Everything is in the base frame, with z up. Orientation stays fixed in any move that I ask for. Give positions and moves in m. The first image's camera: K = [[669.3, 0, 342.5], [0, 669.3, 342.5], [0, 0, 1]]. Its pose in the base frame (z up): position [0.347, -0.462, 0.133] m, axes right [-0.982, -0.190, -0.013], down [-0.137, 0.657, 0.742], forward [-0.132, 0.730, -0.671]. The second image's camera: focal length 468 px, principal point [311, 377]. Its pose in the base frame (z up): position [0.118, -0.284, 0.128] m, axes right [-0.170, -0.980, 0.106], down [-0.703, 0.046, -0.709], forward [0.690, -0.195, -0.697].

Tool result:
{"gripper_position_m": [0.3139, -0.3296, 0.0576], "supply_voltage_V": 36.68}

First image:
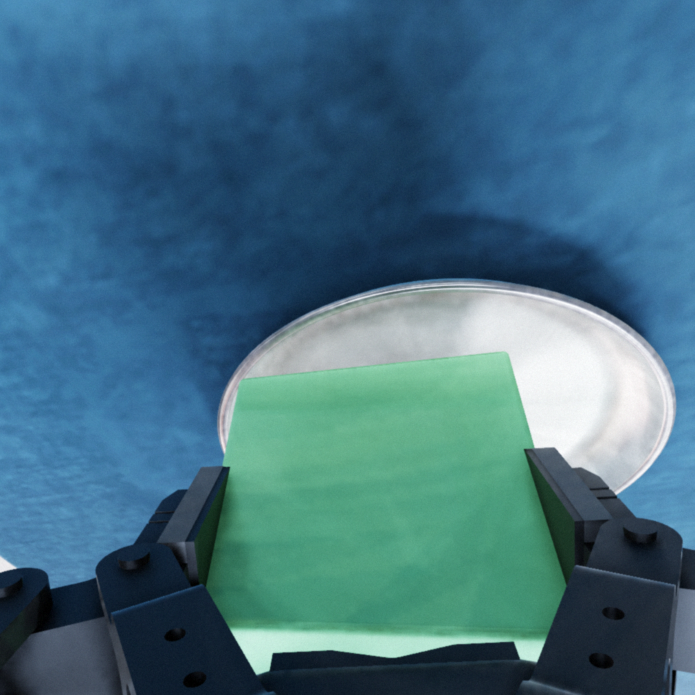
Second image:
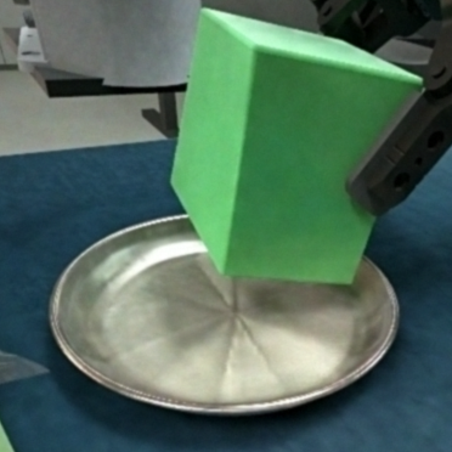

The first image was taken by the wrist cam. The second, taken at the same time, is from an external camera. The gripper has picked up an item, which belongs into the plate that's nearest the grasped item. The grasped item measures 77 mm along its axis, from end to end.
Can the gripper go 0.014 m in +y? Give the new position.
[0.3139, -0.3156, 0.0576]
